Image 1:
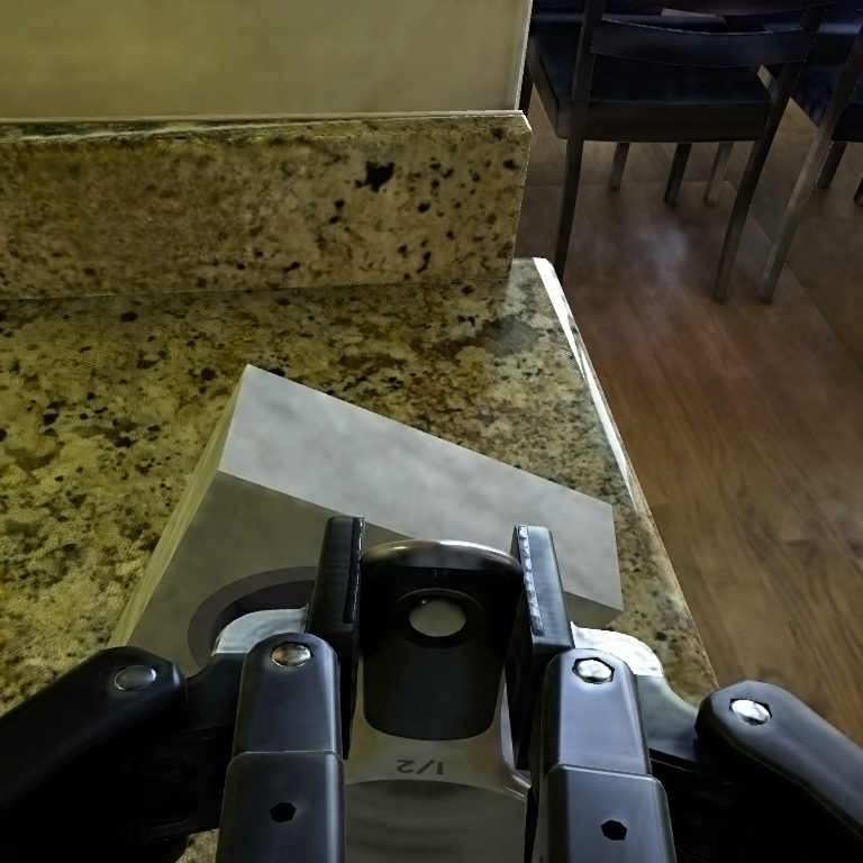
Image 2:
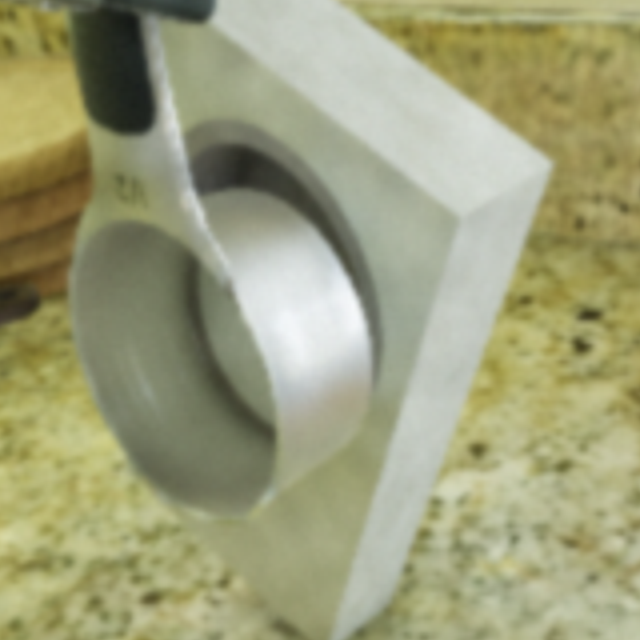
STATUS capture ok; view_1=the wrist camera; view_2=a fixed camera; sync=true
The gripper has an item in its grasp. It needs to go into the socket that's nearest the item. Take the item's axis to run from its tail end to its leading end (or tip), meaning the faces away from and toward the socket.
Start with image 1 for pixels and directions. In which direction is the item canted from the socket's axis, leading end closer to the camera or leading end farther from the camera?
farther
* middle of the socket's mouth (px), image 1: x=344, y=657
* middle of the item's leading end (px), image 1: x=421, y=721
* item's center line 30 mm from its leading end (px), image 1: x=416, y=839
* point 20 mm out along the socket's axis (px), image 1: x=335, y=729
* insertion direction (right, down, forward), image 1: [0.05, -0.72, 0.69]
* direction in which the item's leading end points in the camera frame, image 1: [0.03, -0.65, 0.76]
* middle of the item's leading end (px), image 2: x=276, y=328
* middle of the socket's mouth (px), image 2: x=266, y=284
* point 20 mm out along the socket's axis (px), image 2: x=209, y=316
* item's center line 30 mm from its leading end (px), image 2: x=184, y=371
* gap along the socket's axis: 16.6 mm
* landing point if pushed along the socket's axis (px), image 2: x=323, y=301
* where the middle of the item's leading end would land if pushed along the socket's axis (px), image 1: x=425, y=662
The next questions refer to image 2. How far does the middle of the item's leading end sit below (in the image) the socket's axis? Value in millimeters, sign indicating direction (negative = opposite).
10.4
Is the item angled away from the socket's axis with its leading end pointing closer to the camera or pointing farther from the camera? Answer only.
farther
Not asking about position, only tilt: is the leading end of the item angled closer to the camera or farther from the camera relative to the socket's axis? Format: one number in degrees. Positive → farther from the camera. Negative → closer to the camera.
3
